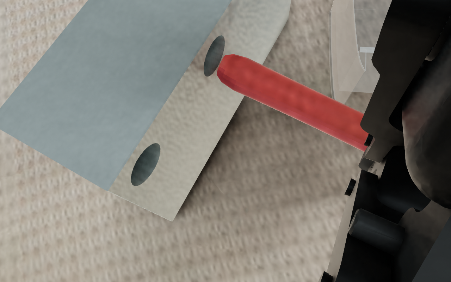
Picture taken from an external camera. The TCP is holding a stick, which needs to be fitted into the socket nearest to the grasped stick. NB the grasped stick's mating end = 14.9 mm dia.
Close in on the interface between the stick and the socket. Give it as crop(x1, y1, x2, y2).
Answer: crop(160, 0, 340, 180)
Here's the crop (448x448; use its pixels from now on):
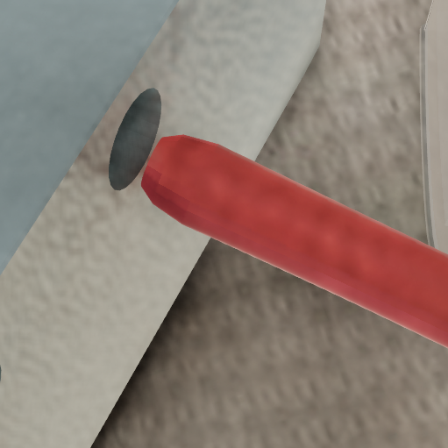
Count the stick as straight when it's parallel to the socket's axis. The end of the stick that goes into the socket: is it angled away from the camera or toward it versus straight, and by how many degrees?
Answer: Toward the camera, 11°
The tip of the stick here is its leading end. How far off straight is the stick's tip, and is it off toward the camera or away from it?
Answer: 11°, toward the camera
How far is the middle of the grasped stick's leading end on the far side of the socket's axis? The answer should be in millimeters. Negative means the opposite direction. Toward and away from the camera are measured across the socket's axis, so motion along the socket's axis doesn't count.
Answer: 6.0
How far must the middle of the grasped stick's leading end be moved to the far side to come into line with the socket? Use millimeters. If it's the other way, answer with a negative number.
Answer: -6.0
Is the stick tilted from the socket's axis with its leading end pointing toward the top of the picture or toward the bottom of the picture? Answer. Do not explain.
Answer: Up
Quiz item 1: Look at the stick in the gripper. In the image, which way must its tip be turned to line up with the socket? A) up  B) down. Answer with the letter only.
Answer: B
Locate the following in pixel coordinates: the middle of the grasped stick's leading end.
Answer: x=152, y=161
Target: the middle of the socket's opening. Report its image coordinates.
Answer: x=135, y=140
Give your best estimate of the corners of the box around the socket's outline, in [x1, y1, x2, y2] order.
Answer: [108, 87, 161, 190]
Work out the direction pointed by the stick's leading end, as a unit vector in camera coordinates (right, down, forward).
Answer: [-0.89, -0.45, 0.03]
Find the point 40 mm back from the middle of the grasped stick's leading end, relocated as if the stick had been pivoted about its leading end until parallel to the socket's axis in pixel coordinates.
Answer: x=369, y=253
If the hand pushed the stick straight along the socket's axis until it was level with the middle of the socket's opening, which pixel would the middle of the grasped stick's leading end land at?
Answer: x=142, y=157
